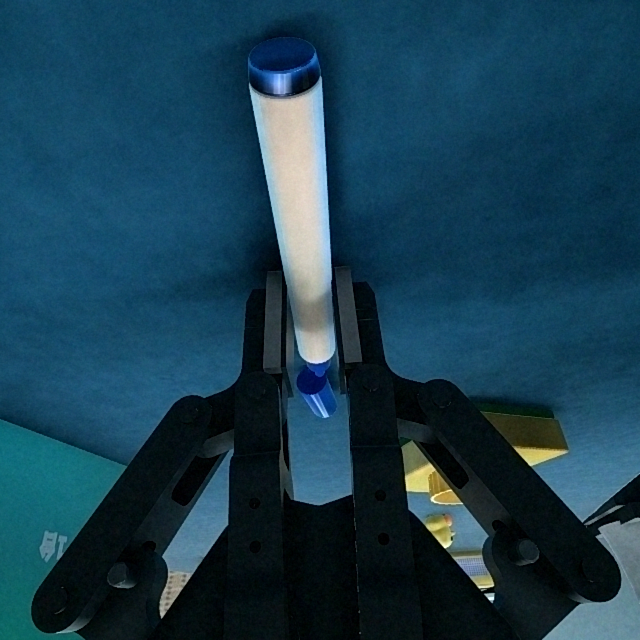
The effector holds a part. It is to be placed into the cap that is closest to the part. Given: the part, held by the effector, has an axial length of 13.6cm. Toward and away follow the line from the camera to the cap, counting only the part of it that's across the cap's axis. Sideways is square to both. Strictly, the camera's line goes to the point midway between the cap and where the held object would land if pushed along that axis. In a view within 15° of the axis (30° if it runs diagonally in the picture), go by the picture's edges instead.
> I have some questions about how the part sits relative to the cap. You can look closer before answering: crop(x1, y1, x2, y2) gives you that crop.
crop(260, 320, 360, 420)
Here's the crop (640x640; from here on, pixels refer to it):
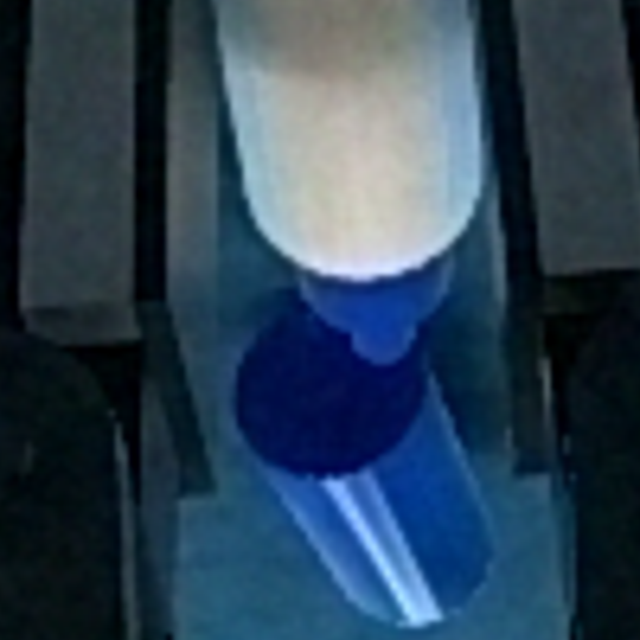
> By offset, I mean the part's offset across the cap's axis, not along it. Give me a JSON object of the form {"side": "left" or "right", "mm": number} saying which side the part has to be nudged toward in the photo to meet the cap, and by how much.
{"side": "left", "mm": 4.9}
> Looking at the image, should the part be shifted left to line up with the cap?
Yes
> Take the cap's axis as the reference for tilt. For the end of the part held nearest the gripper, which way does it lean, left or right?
right
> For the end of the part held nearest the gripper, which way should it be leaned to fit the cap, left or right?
left
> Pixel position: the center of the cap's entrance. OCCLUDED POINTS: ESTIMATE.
(329, 387)
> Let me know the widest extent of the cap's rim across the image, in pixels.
186 px
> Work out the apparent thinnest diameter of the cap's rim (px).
162 px
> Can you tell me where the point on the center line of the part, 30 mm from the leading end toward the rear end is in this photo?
(356, 111)
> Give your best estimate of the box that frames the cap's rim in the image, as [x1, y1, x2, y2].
[240, 304, 419, 472]
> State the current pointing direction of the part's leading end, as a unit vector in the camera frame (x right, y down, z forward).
[0.05, 0.55, 0.83]
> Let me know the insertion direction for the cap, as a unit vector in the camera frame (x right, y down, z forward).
[0.21, 0.53, 0.82]
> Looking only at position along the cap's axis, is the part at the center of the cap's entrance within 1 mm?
No
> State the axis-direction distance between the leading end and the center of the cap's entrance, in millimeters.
6.5 mm
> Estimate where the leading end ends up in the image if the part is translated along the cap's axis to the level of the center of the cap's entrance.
(402, 377)
